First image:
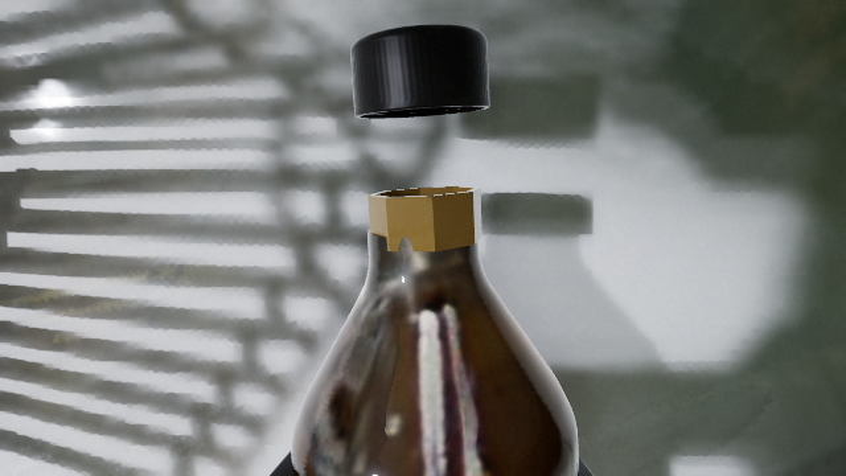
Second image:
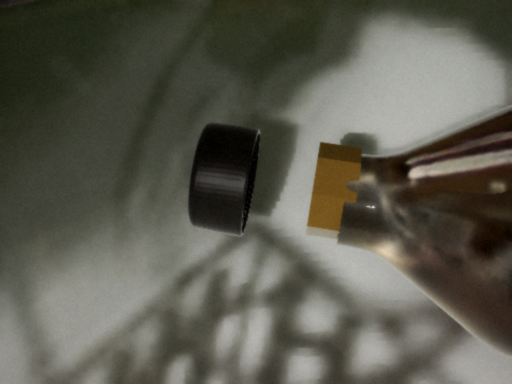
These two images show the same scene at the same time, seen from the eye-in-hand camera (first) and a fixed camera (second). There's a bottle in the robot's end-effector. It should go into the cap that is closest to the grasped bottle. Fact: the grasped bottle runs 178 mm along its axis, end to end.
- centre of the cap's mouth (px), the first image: [422, 111]
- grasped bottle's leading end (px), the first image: [424, 190]
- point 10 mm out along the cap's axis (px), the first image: [425, 156]
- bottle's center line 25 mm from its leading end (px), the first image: [430, 295]
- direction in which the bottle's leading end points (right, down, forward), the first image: [-0.06, -0.98, -0.17]
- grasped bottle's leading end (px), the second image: [312, 188]
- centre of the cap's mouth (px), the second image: [250, 183]
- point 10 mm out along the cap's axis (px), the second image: [284, 188]
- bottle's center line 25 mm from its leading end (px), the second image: [403, 201]
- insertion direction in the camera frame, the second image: [-0.98, -0.16, 0.08]
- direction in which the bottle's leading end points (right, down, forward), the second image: [-0.98, -0.15, 0.11]
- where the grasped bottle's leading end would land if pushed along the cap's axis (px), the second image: [250, 178]
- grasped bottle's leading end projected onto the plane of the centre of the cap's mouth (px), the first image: [419, 110]
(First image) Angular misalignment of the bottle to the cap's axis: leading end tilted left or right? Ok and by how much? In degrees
0 degrees
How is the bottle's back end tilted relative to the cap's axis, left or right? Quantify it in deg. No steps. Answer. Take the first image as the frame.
0 degrees
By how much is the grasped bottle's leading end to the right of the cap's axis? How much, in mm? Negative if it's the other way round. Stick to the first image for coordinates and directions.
-0.6
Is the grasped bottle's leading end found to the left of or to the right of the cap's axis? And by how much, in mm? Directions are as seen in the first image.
0.6 mm left
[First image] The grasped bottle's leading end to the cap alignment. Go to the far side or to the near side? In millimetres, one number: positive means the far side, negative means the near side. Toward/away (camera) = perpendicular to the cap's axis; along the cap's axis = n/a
3.4
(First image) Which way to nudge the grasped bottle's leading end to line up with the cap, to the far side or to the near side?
far side
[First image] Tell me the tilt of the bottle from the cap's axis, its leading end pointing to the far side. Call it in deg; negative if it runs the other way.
2
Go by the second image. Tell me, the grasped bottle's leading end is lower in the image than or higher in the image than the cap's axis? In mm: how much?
1.4 mm higher
